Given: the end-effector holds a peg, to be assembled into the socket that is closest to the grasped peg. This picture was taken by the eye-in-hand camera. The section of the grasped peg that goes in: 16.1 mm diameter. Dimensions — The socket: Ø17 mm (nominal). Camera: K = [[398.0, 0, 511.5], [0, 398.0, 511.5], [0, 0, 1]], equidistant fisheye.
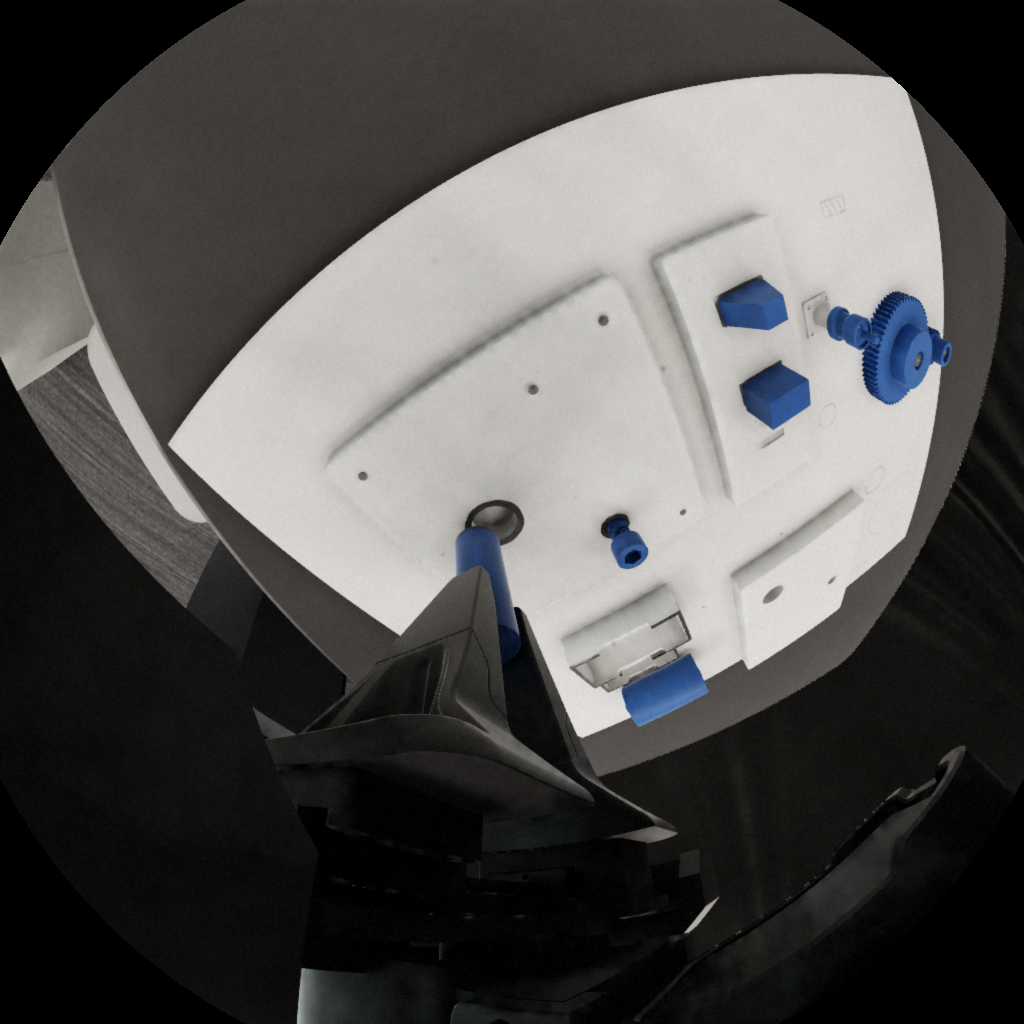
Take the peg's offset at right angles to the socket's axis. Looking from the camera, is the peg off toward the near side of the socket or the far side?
Far side

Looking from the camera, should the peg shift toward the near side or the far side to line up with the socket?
Near side

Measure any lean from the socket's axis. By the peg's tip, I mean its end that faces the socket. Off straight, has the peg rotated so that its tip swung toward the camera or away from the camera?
Away from the camera

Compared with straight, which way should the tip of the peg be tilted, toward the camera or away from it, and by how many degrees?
Toward the camera, 9°

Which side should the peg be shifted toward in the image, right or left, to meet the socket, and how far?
Right, 7.5 mm
